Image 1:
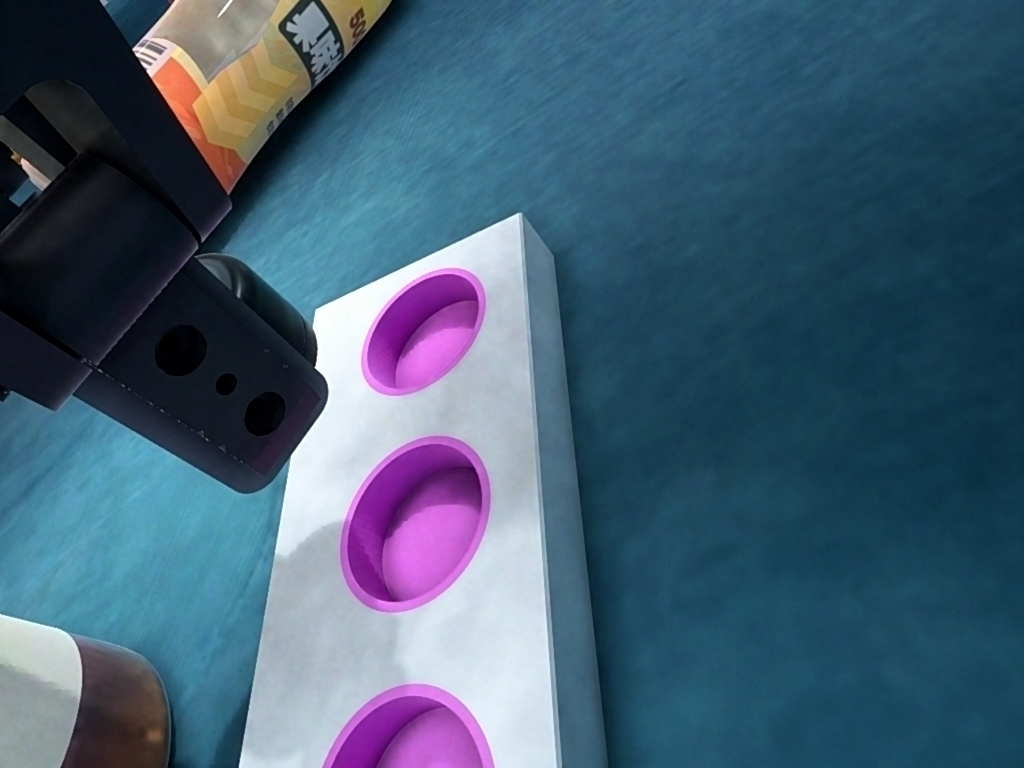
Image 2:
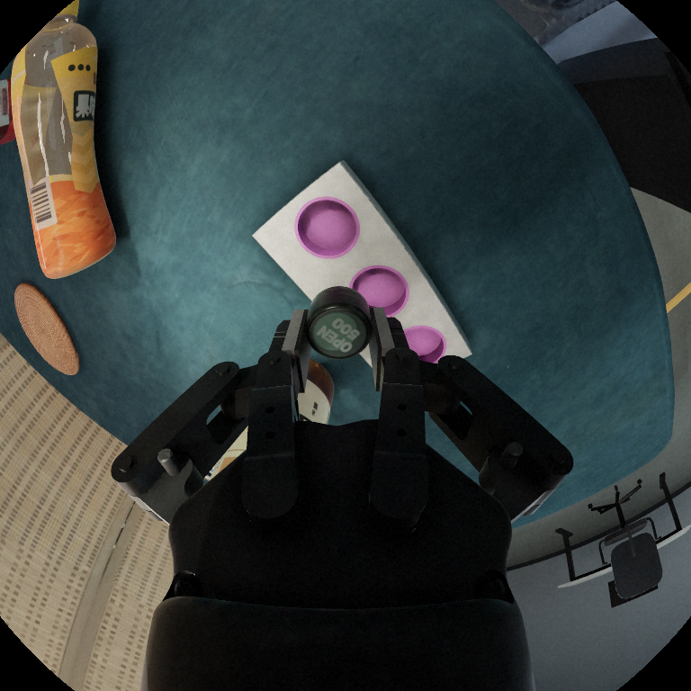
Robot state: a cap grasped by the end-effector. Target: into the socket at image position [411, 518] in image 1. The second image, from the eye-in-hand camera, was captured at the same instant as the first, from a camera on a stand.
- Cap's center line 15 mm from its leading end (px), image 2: (339, 329)
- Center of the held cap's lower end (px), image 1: (249, 379)
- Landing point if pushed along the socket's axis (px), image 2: (347, 281)
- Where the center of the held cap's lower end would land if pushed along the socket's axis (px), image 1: (375, 460)
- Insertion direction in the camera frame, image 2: [0.12, -0.61, 0.78]
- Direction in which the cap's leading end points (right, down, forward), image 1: [0.38, 0.50, 0.78]
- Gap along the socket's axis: 36 mm
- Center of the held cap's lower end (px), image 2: (339, 313)
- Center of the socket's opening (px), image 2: (378, 293)
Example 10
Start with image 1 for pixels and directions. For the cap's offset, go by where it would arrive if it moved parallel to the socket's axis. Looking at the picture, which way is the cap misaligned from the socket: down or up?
Up
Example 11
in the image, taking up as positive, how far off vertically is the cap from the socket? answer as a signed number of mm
+6 mm
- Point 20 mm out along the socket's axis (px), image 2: (377, 310)
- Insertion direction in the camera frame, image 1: [0.50, 0.49, 0.71]
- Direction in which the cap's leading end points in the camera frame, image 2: [-0.01, -0.58, 0.82]
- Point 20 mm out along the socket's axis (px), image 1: (343, 478)
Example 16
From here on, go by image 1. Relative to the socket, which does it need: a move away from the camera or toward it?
toward
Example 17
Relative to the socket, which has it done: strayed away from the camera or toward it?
away
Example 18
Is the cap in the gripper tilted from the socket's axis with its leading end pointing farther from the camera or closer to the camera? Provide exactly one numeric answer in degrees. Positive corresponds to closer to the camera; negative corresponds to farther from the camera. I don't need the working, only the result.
-7
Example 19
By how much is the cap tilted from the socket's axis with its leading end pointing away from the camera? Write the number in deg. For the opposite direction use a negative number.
+7
